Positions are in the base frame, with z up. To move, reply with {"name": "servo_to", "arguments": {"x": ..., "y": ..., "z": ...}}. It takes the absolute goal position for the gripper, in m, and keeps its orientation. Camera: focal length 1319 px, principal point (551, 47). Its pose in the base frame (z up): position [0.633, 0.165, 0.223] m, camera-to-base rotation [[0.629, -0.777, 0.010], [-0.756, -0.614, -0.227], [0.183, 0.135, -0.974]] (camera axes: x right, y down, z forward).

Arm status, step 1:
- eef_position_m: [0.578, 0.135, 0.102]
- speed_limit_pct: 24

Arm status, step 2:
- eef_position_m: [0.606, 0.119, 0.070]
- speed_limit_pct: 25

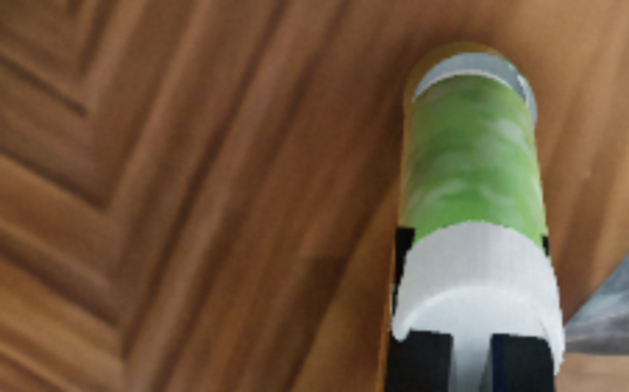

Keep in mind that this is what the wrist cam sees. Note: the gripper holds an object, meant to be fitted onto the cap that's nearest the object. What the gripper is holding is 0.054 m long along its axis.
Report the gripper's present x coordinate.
0.606

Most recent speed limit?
25%

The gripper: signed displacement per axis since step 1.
[0.028, -0.016, -0.032]

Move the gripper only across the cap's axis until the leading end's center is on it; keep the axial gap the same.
{"name": "servo_to", "arguments": {"x": 0.607, "y": 0.119, "z": 0.070}}

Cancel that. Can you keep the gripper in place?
{"name": "servo_to", "arguments": {"x": 0.606, "y": 0.119, "z": 0.070}}
